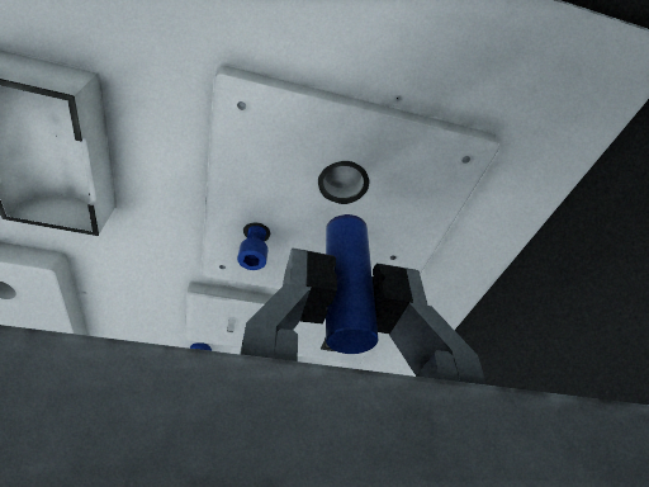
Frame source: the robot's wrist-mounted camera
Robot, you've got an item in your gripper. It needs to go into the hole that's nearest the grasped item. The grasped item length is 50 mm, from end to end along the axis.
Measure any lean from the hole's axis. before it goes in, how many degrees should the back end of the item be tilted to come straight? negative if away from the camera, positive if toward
+2.8°

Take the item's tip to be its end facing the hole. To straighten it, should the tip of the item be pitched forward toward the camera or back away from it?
The tip should be pitched back away from the camera.

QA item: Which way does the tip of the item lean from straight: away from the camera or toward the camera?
The tip leans 2.8° toward the camera.

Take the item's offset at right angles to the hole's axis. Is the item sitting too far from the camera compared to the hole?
Yes

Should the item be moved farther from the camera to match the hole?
No
